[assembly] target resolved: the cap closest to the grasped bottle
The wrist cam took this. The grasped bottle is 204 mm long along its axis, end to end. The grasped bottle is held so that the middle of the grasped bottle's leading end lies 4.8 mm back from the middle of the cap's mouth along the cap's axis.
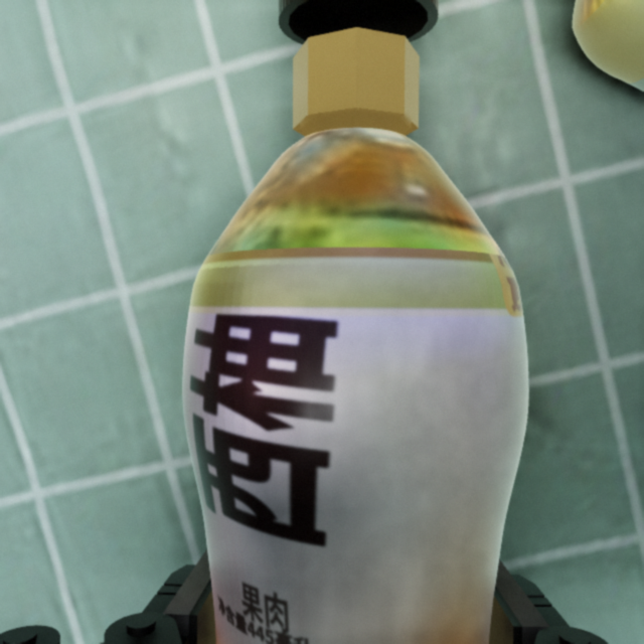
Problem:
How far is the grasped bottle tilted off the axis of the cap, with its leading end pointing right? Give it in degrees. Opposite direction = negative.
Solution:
1

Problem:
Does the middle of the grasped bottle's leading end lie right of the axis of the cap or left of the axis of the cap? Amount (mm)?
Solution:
left, 0.4 mm

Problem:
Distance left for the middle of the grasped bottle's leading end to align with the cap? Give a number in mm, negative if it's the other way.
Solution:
-0.4

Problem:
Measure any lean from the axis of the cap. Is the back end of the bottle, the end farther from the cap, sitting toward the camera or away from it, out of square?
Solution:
Toward the camera

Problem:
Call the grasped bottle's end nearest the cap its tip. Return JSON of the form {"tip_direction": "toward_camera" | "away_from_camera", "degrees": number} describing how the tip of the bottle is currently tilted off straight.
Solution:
{"tip_direction": "away_from_camera", "degrees": 3}

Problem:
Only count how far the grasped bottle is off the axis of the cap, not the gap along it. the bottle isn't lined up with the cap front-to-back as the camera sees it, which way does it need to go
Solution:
forward, toward the camera
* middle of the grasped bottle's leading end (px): (355, 57)
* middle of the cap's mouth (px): (357, 22)
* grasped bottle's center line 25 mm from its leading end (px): (354, 181)
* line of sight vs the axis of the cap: 68 degrees
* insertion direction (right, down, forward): [-0.01, -1.00, -0.09]
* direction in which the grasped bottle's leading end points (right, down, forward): [0.01, -1.00, -0.03]
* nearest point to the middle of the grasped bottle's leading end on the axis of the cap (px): (357, 48)
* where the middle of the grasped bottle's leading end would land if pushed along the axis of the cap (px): (355, 32)
